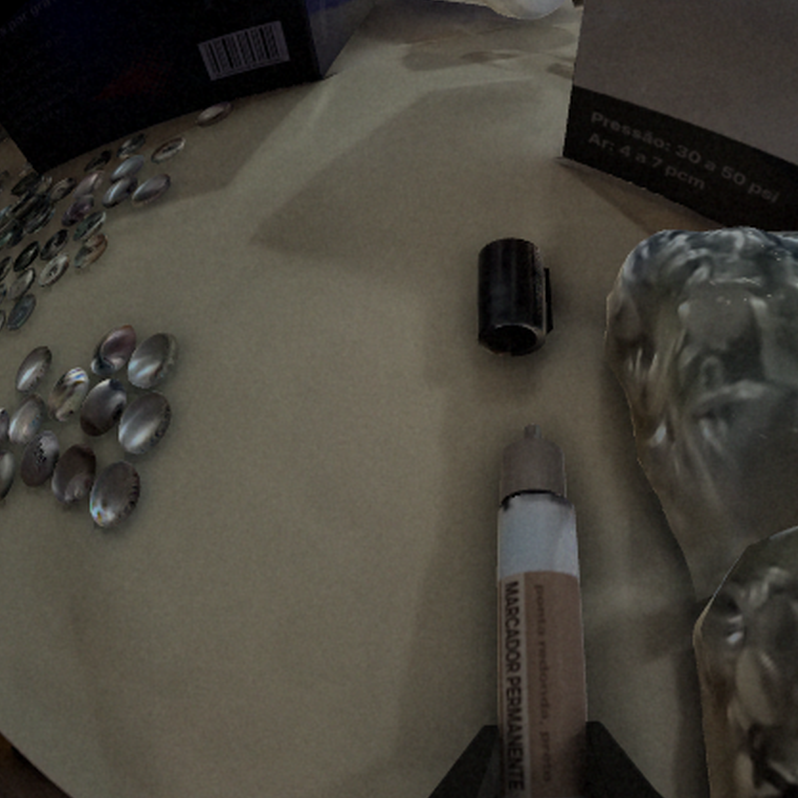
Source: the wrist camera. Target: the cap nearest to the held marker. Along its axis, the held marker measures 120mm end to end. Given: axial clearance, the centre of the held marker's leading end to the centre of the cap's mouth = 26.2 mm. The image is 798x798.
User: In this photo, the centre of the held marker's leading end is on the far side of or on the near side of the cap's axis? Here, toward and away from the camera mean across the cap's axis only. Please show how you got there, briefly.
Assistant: Leading end at (531, 425), cap at (511, 339)
Gap along the axis ≈ 26.2 mm
Pushed straight in, it lands at (529, 342)
Its miss has a component of 3.9 px to the far side
Scale that way ≈ 1.99 px/mm
Offset = 3.9 / 1.99 = 2.0 mm
=> far side

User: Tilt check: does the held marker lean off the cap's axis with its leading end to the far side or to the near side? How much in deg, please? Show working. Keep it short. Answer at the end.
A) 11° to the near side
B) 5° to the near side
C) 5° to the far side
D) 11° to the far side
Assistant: If it were straight, the held marker would be seen about 65° from end-on
It's seen about 54° from end-on
Its back end leans 65 - 54 = 11° to the near side, so its leading end points to the far side
=> D

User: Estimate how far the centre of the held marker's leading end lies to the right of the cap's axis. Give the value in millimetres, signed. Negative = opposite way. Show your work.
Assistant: Leading end at (531, 425), cap at (511, 339)
Gap along the axis ≈ 26.2 mm
Pushed straight in, it lands at (529, 342)
Its miss has a component of 17.6 px right
Scale that way ≈ 3.61 px/mm
Offset = 17.6 / 3.61 = 4.9 mm
=> 4.9
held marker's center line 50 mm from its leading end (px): (537, 612)
